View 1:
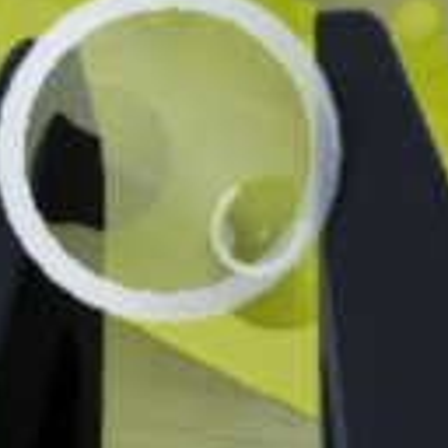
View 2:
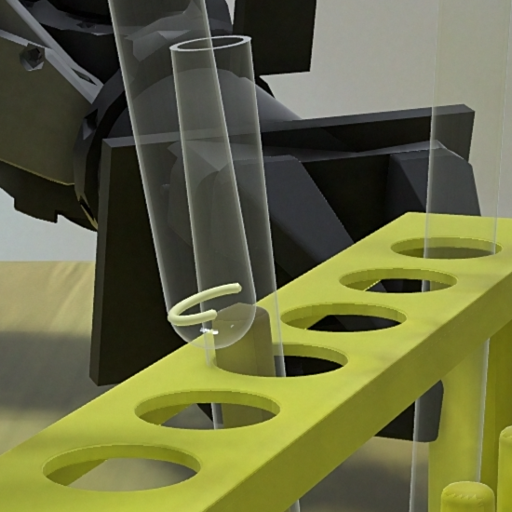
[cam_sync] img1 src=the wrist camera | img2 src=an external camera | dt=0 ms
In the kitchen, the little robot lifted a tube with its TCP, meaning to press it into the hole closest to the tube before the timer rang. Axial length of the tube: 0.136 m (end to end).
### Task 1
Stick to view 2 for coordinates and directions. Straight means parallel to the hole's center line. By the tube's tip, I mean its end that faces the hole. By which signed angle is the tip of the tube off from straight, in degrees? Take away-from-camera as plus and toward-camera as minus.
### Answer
+8°

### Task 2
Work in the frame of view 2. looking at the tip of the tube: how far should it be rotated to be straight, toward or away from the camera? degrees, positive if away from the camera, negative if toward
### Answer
-8°

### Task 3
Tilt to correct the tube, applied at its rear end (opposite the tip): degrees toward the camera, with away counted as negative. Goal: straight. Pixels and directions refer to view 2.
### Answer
-8°

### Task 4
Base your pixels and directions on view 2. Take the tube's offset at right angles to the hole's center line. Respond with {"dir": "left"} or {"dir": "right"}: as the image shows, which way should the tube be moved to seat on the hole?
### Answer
{"dir": "left"}

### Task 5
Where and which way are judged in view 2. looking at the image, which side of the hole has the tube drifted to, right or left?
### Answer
right

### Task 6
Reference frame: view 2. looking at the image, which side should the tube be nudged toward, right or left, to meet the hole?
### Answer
left

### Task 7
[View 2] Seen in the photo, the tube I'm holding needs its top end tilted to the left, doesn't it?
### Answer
No

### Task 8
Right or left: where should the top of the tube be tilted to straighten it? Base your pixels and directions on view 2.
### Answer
right

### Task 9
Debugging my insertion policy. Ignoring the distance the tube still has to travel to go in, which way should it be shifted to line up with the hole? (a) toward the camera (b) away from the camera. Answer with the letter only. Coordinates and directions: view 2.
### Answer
a

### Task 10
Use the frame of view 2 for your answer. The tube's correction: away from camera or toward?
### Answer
Toward the camera.

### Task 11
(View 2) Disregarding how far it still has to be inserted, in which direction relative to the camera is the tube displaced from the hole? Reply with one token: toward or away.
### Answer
away
